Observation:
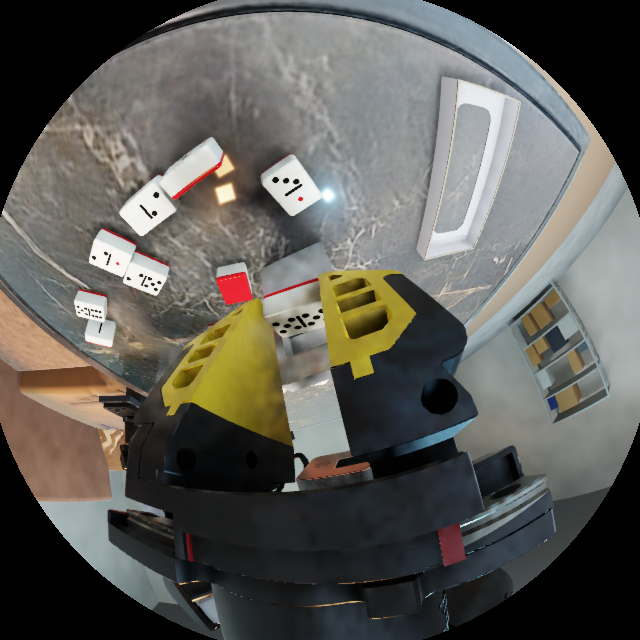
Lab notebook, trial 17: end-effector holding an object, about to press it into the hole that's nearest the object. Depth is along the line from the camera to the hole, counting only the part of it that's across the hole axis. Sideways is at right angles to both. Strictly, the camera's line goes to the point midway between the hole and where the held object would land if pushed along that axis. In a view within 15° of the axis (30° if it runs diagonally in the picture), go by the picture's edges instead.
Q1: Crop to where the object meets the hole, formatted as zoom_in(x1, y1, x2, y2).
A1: zoom_in(240, 270, 360, 390)
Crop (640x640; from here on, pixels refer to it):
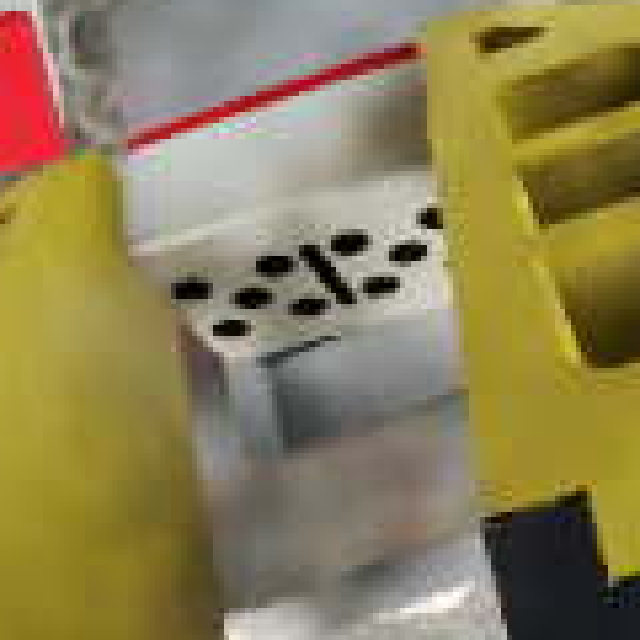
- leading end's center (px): (362, 269)
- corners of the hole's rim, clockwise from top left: (216, 325), (498, 207), (550, 351), (247, 469)
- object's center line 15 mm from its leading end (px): (303, 187)
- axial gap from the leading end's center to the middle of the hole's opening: 13.3 mm
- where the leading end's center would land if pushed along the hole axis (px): (407, 324)
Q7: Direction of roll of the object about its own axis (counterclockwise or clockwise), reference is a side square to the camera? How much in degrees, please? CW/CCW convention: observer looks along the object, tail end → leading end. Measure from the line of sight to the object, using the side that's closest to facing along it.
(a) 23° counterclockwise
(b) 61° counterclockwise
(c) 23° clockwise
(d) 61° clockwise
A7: c
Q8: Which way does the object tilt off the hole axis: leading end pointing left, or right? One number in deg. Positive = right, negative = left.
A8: -2
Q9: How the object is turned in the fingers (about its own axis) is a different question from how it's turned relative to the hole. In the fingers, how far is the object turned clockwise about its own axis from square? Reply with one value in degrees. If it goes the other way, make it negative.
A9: 2
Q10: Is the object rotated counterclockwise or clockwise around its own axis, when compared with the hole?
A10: clockwise
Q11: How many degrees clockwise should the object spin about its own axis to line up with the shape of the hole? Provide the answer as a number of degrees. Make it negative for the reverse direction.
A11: -7
